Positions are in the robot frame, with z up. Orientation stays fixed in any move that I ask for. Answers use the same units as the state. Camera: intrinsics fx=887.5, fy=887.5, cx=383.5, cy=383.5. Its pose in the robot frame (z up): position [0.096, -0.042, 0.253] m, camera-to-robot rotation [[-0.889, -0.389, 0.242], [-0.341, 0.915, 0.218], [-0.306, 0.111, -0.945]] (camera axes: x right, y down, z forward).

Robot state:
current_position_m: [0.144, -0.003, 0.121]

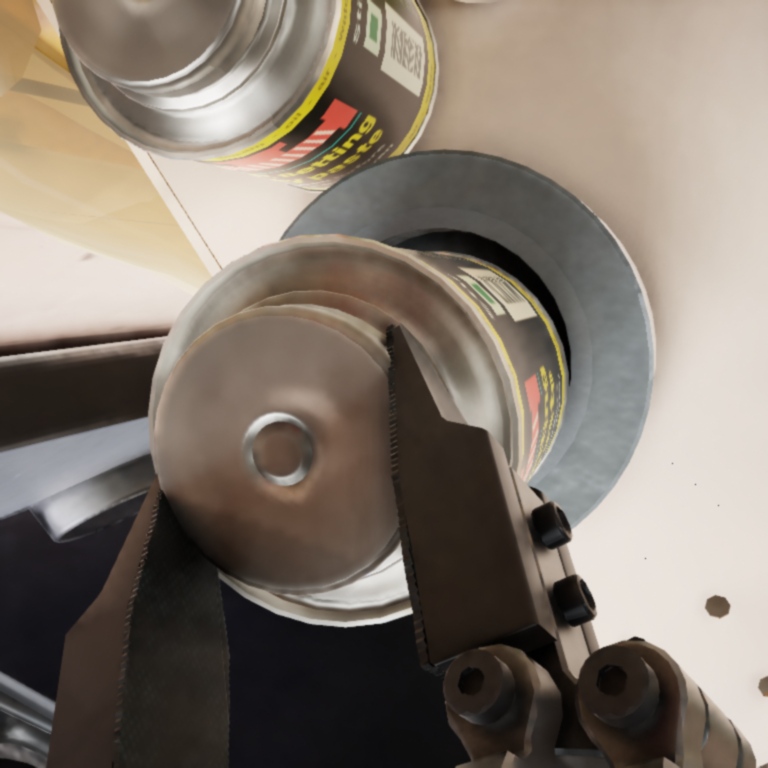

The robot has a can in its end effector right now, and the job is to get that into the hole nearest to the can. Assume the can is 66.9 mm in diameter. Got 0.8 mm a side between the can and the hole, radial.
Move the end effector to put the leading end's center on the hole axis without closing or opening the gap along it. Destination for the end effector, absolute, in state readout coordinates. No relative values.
[0.146, -0.007, 0.121]
